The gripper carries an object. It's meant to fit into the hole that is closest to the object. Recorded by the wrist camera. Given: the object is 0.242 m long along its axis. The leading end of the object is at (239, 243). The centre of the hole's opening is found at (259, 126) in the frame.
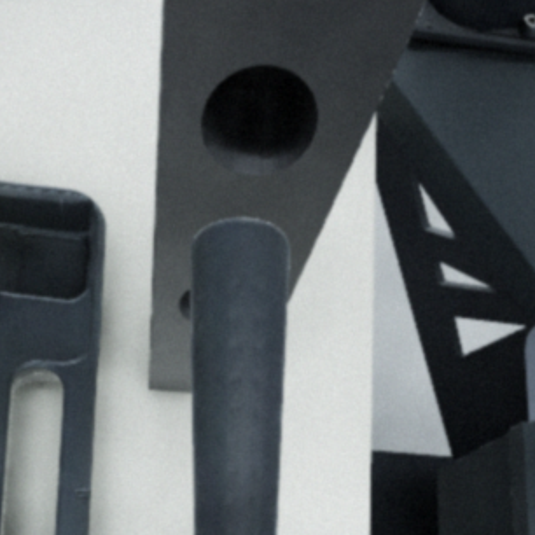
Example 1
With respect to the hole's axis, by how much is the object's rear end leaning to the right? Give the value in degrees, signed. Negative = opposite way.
-1
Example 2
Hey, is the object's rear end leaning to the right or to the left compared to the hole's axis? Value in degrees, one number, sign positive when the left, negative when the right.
1
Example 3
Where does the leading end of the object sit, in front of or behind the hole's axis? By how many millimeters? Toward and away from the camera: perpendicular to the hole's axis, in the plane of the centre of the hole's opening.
in front, 2.9 mm
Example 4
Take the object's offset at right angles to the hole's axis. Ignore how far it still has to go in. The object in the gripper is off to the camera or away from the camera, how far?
To the camera, 2.9 mm.
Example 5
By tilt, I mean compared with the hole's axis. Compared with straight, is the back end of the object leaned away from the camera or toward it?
Away from the camera
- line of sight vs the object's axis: 61°
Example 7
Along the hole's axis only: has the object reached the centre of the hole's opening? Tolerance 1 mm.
no
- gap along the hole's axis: 32.9 mm
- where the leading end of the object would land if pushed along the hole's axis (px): (239, 116)
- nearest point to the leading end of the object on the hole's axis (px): (259, 251)
